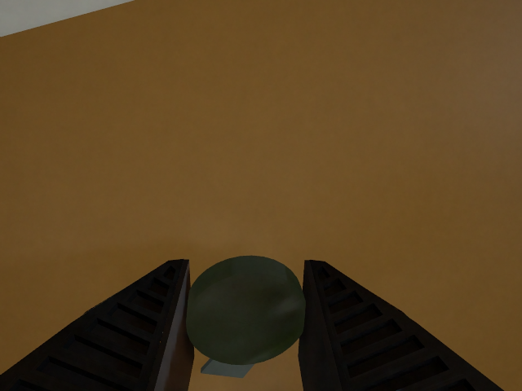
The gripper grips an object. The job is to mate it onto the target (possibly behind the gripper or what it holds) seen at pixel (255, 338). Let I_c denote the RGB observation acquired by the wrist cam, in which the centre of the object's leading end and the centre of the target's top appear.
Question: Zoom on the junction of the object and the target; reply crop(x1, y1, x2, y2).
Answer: crop(100, 91, 400, 391)
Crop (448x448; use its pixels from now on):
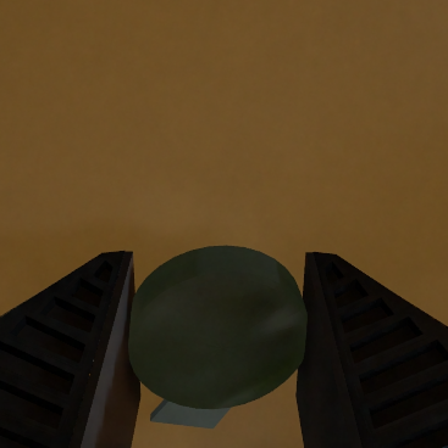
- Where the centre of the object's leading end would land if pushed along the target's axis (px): (214, 291)
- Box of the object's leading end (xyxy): [129, 244, 300, 376]
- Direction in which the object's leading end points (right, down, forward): [-0.14, -0.47, 0.87]
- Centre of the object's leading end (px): (216, 314)
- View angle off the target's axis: 32 deg
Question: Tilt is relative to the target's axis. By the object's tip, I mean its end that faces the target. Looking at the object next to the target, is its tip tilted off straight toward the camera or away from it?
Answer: Its tip is tilted off toward the camera.
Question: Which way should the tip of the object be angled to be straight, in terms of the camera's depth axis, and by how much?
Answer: Away from the camera, 15°
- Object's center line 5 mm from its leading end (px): (220, 338)
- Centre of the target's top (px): (232, 369)
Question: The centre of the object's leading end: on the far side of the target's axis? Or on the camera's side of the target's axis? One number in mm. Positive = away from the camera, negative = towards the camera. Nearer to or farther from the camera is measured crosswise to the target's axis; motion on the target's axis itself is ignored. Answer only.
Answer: -15
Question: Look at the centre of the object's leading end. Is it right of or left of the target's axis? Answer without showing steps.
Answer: Left
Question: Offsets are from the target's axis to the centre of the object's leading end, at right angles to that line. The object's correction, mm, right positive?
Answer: 2 mm
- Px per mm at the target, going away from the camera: 5.3
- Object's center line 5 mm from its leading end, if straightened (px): (217, 330)
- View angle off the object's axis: 43 deg
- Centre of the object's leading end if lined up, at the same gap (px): (235, 397)
